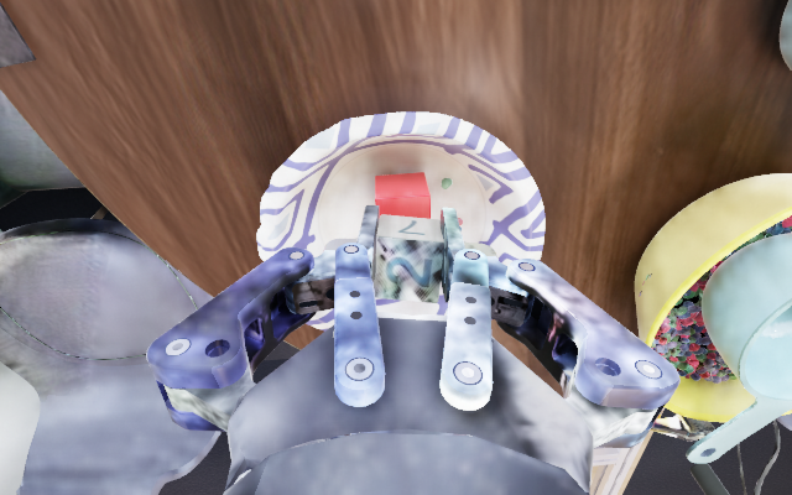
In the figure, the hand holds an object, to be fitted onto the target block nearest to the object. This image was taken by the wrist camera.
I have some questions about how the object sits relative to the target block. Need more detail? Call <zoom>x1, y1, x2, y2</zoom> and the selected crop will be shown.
<zoom>260, 70, 520, 330</zoom>
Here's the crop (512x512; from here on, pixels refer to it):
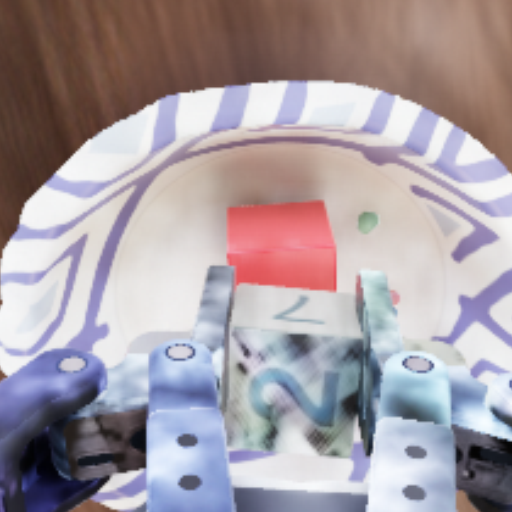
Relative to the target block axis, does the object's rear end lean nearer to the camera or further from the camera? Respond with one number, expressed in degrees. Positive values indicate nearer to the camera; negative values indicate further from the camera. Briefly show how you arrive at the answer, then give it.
Leading end at (292, 343)
30 mm back along its center line: (291, 396)
If it were straight, that would be at (302, 417)
The difference has a component of 20.7 px nearer to the camera
At about 3.59 px/mm, that's 20.7 / 3.59 = 5.8 mm
Its rear end leans asin(5.8 / 30) = 11° that way, so its leading end points further from the camera
Final answer: 11
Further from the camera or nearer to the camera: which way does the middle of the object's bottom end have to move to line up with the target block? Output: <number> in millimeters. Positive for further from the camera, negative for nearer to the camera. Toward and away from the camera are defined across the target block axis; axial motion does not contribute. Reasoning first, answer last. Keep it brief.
Leading end at (292, 343), target block at (286, 345)
Gap along the axis ≈ 12.0 mm
Pushed straight on, it lands at (288, 318)
Its miss has a component of 26.9 px nearer to the camera
Scale that way ≈ 3.13 px/mm
Offset = 26.9 / 3.13 = 8.6 mm
Final answer: 8.6
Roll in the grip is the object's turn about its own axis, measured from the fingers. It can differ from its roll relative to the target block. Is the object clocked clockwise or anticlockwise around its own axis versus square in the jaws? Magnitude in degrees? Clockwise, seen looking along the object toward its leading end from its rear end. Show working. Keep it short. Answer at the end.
Across its leading end, its midline runs from (232, 337) to (351, 348)
Square in the fingers, that would run from (232, 340) to (351, 346)
So it's rolled about 3° clockwise
Final answer: Clockwise, 3°
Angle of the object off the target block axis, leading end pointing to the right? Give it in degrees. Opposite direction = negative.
3
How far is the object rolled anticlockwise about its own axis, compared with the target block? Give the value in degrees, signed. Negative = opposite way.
-8
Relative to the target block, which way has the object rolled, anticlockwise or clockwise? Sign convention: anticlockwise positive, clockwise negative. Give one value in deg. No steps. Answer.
-8
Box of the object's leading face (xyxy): [229, 281, 359, 401]
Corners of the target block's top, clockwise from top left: (225, 252), (337, 243), (339, 425), (243, 433)
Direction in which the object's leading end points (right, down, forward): [0.03, -0.39, 0.92]
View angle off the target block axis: 34°
